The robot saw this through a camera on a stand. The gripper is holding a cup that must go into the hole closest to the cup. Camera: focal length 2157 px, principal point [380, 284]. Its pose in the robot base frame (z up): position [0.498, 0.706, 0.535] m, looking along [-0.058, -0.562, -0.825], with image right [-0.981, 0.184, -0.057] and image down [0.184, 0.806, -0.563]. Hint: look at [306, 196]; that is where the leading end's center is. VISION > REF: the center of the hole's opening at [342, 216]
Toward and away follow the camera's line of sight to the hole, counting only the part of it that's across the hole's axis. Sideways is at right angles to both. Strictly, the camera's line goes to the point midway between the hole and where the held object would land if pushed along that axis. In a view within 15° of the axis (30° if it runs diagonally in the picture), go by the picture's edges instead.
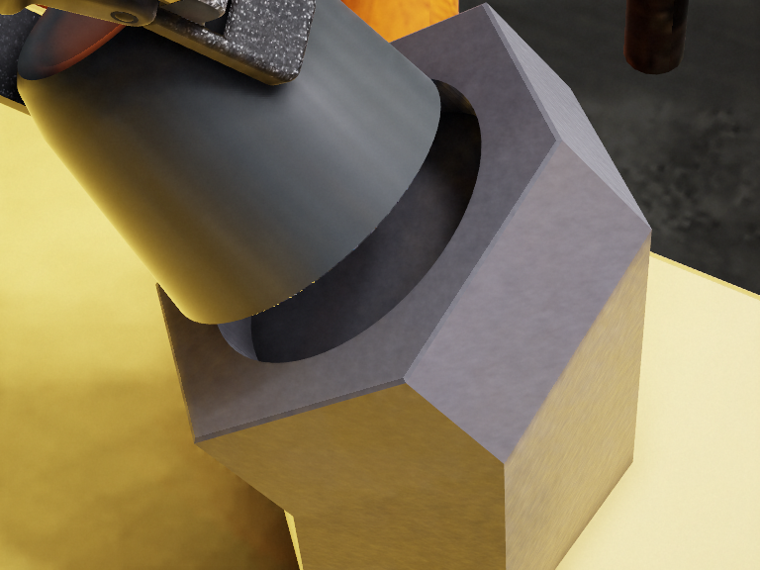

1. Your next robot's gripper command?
Swing the cup's back end 5 degrees toward the bottom of the picture and 8 degrees to the near side, pivoting on its leading end. Shift the cup 0.2 cm toward the top of the picture and 0.4 cm to the near side. Then push it straight in.

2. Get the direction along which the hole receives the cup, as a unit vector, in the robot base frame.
[-0.55, 0.23, -0.81]

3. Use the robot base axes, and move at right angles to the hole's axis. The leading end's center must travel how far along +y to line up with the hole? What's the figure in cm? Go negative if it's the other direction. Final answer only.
+0.2

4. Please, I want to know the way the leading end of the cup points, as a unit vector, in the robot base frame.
[-0.51, 0.39, -0.77]

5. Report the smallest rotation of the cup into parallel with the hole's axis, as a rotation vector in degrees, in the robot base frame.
[-8, 0, 5]

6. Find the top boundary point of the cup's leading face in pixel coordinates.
[430, 75]

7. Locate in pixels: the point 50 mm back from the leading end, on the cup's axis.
[164, 47]

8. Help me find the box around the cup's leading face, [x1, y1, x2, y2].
[177, 73, 443, 326]

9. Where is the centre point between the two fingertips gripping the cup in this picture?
[222, 81]

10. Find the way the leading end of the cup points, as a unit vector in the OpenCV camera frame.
[0.62, 0.65, 0.45]

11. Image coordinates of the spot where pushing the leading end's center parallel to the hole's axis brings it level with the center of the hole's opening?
[330, 217]

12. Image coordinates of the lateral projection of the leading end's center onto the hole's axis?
[317, 195]
